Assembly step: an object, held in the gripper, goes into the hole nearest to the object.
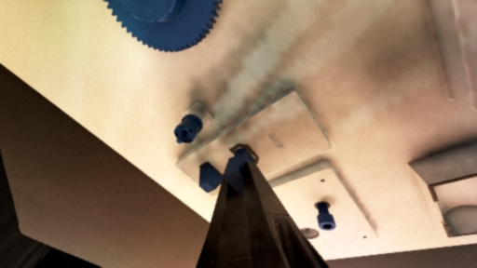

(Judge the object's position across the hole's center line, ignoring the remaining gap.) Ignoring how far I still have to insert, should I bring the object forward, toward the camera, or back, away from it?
I should bring it back.
